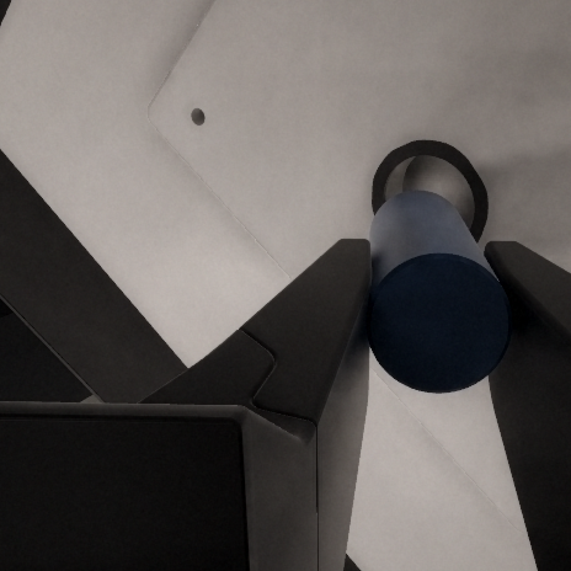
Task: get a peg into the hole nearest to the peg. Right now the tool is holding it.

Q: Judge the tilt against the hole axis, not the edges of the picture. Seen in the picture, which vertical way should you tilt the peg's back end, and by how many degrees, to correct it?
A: Down, 8°

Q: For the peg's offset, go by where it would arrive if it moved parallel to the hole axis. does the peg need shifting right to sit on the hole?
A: no

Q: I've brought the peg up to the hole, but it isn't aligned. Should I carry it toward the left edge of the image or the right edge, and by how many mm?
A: The left edge, 1.0 mm

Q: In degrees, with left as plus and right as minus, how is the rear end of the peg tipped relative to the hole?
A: -26°

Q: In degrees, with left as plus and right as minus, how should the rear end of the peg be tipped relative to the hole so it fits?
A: +26°

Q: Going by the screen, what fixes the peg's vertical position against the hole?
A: Bring it higher
